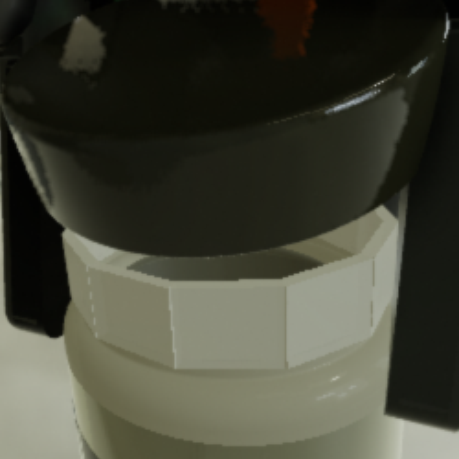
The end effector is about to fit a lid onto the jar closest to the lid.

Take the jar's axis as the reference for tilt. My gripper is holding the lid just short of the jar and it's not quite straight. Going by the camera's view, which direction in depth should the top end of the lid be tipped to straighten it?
Away from the camera

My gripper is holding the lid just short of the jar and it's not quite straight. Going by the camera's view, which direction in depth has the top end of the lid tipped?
Toward the camera

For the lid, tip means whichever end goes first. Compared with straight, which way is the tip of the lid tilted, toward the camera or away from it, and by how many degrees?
Away from the camera, 19°

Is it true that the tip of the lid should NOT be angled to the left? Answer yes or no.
no

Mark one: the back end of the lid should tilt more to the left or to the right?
right

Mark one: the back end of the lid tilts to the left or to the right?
left
